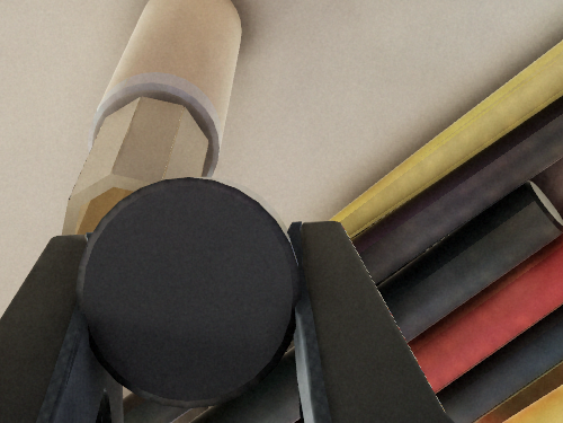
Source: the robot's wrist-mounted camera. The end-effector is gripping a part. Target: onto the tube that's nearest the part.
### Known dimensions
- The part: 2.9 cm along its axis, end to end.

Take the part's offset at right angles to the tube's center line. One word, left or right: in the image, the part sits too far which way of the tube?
right

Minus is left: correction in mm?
-9 mm

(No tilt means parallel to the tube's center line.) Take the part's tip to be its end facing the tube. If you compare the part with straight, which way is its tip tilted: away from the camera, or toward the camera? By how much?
Away from the camera, 22.3 degrees

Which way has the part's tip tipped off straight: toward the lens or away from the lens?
Away from the lens, by 22.3°.

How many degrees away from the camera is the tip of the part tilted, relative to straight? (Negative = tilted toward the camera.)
22.3°
